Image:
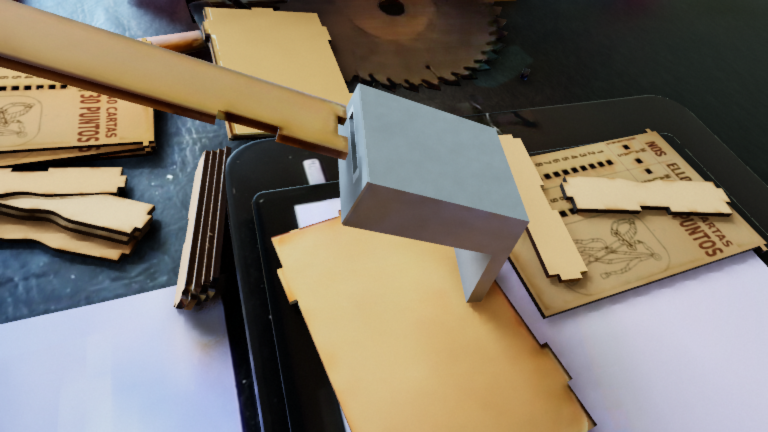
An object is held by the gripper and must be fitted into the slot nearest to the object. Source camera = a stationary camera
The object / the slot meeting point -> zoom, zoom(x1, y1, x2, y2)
zoom(0, 0, 400, 400)
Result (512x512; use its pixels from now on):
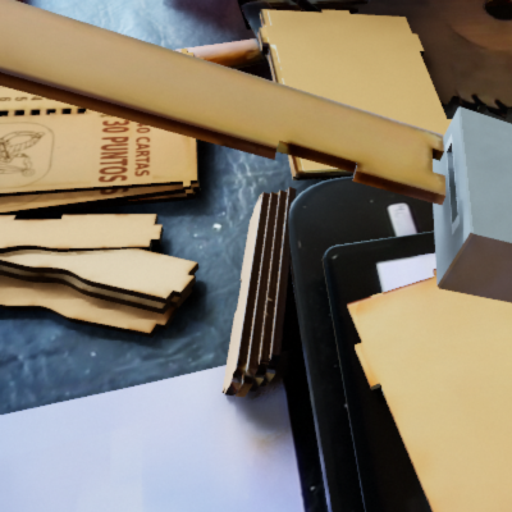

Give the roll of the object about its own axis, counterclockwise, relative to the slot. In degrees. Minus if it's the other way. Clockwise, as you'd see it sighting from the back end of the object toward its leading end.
6

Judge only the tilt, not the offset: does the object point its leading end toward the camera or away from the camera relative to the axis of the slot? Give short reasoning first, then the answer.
If it were straight, the object would be seen about 74° from end-on
It's seen about 78° from end-on
Its back end leans 78 - 74 = 4° away from the camera, so its leading end points toward the camera
Answer: toward

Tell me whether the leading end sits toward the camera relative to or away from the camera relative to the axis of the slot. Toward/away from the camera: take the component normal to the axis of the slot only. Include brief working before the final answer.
Leading end at (442, 168), slot at (451, 181)
Gap along the axis ≈ 3.8 mm
Pushed straight in, it lands at (457, 172)
Its miss has a component of 3.0 px toward the camera
Scale that way ≈ 1.22 px/mm
Offset = 3.0 / 1.22 = 2.5 mm
Answer: toward

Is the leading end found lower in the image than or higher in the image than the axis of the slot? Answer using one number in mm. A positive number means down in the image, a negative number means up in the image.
-2.4

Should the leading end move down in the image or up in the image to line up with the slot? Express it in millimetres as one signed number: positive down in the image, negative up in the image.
2.4

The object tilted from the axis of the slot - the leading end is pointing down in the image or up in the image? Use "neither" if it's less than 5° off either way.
neither

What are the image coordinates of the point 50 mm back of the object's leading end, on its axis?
(217, 101)

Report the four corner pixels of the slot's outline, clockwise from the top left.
(451, 141), (457, 214), (452, 224), (446, 151)

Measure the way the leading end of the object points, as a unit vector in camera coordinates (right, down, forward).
[0.92, 0.22, 0.33]

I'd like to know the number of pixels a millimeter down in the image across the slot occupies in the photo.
4.1

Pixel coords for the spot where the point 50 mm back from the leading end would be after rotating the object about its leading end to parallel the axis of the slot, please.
(214, 103)
